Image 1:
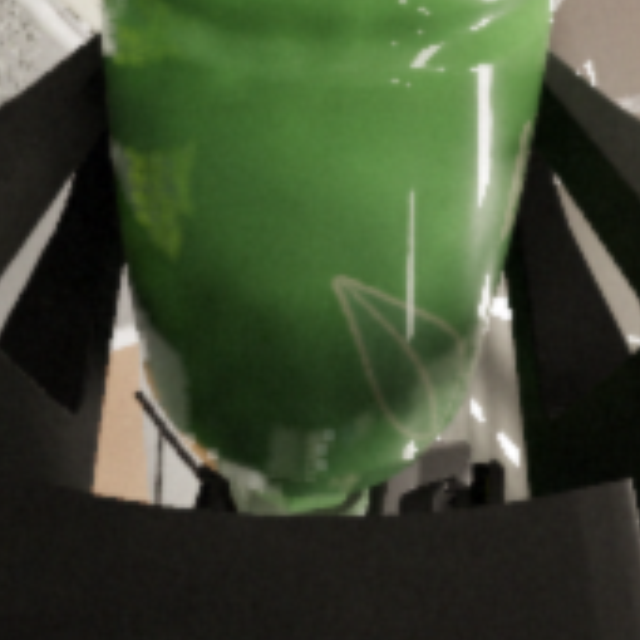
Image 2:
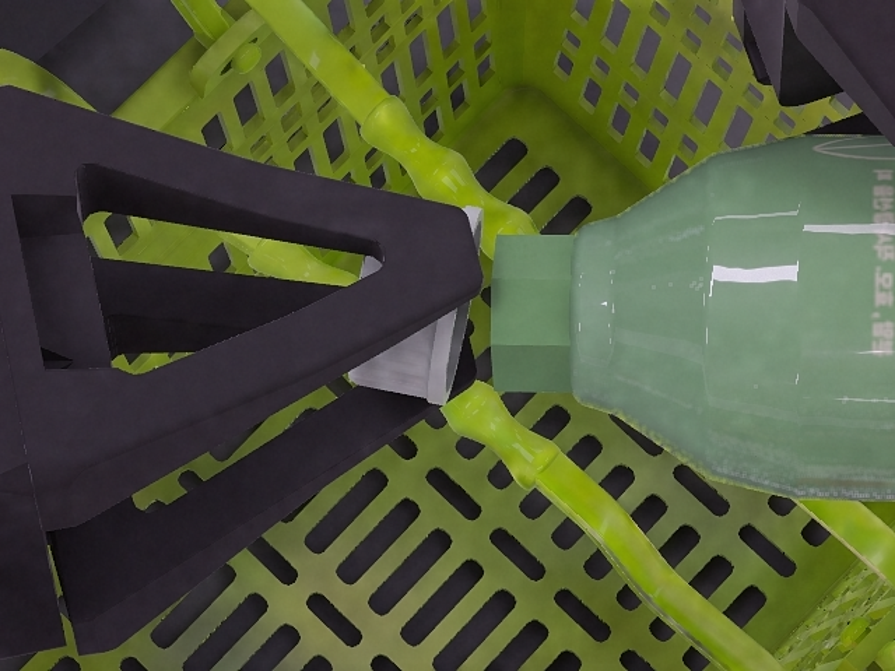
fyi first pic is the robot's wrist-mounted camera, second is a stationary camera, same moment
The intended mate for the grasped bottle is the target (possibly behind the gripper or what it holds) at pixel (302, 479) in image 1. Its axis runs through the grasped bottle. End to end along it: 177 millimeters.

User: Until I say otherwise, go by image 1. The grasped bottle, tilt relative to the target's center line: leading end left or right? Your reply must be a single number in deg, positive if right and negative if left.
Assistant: -4
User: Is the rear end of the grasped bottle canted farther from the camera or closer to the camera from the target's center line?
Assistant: Closer
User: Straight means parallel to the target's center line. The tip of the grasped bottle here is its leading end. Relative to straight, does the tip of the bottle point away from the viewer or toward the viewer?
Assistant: away
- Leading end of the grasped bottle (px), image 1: (302, 465)
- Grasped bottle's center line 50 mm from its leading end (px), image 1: (309, 339)
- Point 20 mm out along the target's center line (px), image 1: (296, 428)
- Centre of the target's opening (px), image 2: (462, 306)
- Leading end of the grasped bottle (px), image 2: (497, 313)
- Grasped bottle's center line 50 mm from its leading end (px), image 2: (811, 317)
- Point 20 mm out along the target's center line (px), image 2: (584, 331)
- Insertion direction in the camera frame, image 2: [-0.98, -0.19, 0.05]
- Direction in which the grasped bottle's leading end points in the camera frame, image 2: [-0.99, -0.01, 0.10]
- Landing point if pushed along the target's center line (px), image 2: (462, 306)
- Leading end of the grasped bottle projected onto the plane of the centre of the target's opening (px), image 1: (304, 479)
